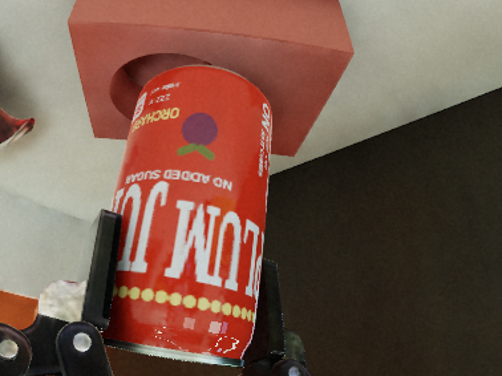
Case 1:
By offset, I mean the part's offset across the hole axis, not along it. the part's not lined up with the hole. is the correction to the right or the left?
to the left

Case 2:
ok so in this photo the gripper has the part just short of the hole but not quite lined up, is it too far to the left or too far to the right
too far to the right

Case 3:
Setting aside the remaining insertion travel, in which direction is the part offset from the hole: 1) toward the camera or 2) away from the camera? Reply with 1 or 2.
1

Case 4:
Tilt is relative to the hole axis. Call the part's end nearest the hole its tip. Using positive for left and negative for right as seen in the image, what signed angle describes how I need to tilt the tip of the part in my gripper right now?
5°

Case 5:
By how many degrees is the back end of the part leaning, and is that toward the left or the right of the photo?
5°, toward the left.
